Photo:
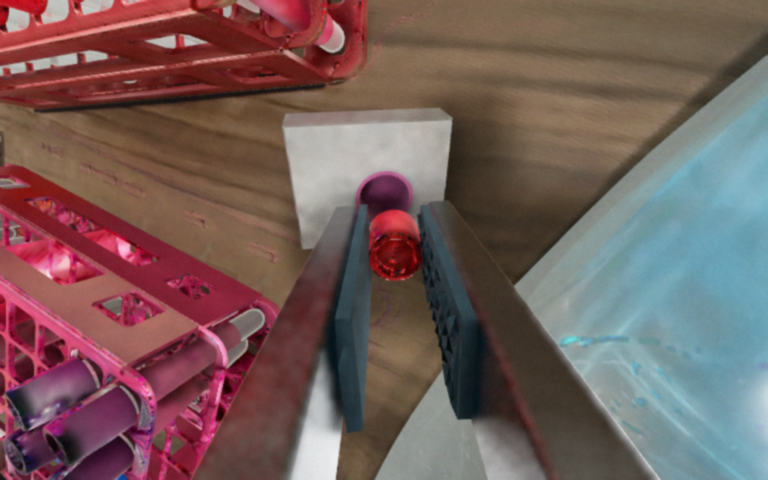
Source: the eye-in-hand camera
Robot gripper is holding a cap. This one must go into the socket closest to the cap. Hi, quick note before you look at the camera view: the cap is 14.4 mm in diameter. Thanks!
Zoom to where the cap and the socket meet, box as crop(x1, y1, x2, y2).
crop(310, 120, 470, 280)
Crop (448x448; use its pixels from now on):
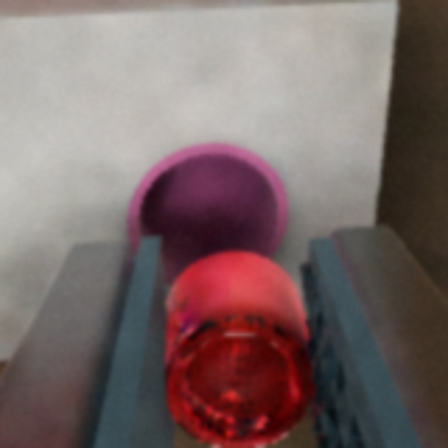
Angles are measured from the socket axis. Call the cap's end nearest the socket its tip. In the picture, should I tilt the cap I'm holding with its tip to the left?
Yes
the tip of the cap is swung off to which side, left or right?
right
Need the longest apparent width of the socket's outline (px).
142
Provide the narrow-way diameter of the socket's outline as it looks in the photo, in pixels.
125
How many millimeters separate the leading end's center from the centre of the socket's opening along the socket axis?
14.0 mm
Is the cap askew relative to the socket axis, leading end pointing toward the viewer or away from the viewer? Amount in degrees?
10.3 degrees away
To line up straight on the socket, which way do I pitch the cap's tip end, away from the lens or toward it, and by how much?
Toward the lens, 10.3°
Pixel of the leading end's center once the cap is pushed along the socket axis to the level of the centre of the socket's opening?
(211, 251)
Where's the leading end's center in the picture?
(233, 314)
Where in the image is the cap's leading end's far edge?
(253, 372)
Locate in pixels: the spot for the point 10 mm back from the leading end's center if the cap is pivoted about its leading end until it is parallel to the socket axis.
(252, 368)
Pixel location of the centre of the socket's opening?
(208, 220)
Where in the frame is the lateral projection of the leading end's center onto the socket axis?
(231, 281)
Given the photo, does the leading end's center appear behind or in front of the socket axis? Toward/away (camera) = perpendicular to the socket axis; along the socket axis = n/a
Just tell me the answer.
Behind
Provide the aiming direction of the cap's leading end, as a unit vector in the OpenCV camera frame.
[-0.01, -0.43, 0.90]
